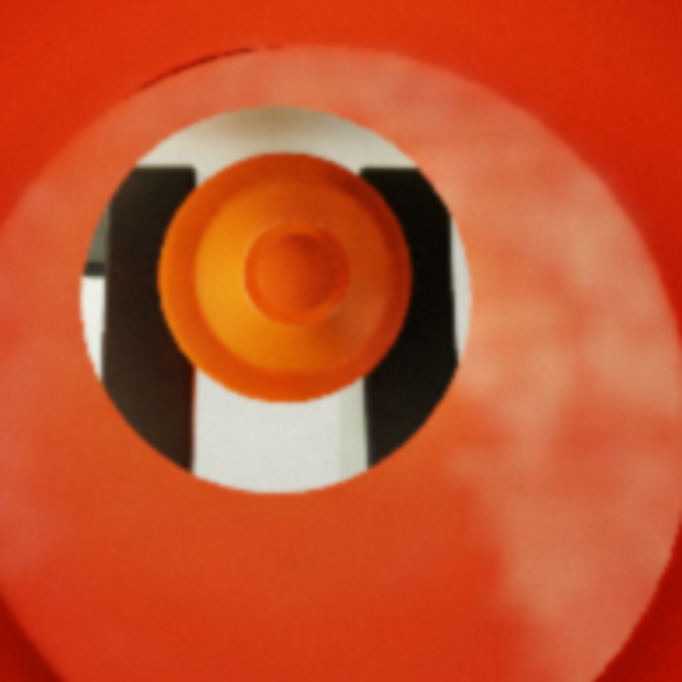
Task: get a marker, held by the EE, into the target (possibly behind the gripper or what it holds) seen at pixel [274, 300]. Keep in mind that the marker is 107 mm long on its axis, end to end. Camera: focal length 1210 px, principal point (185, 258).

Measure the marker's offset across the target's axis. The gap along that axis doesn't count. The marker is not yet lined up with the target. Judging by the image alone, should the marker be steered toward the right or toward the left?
Toward the left

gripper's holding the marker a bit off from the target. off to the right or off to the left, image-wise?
to the right

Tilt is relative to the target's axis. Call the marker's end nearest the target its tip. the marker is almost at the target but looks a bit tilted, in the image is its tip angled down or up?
its tip is angled up.
